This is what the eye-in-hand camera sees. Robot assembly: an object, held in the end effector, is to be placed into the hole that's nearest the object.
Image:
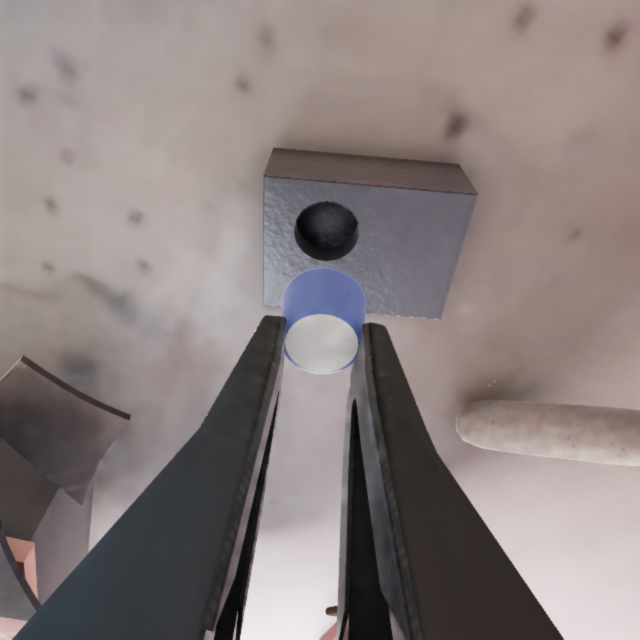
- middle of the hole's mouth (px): (326, 232)
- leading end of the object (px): (323, 304)
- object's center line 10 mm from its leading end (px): (322, 329)
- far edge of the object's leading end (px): (322, 338)
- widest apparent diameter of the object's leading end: 84 px
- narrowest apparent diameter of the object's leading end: 71 px
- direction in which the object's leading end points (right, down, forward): [0.04, -0.56, 0.83]
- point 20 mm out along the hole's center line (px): (325, 263)
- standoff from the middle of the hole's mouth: 47.6 mm
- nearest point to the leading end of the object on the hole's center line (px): (323, 321)
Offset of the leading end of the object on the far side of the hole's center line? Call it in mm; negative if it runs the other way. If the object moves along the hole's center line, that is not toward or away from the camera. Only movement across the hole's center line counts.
-5.1
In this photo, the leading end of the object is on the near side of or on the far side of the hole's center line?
near side
